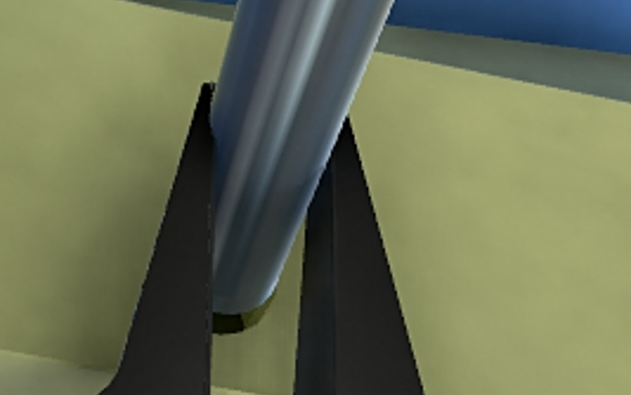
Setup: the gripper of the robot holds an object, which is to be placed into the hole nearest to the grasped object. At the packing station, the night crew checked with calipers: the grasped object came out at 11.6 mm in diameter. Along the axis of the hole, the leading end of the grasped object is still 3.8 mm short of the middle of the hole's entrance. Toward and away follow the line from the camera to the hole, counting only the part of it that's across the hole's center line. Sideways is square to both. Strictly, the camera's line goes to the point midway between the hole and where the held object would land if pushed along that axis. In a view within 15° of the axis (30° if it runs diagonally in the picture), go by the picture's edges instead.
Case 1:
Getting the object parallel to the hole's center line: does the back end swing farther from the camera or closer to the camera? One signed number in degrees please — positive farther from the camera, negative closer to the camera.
-0.5
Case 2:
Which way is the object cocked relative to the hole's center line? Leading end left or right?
right
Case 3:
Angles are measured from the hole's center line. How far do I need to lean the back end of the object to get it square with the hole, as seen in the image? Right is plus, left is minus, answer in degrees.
4.9°
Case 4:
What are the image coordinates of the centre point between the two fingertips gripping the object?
(267, 73)
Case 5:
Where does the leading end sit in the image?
(225, 264)
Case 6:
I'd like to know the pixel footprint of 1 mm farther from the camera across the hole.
8.1
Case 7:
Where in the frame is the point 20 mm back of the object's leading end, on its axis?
(259, 161)
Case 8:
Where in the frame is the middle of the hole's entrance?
(216, 274)
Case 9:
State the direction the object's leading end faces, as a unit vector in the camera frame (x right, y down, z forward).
[-0.11, 0.62, 0.78]
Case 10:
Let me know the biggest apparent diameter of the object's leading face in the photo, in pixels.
109
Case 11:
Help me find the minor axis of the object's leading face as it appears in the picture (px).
94
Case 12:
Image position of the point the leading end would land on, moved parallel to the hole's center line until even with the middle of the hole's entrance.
(216, 279)
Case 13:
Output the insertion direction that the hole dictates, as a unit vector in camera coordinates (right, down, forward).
[-0.18, 0.57, 0.80]
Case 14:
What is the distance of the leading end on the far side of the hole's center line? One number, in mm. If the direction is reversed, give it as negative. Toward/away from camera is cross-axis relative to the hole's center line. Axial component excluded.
-0.4
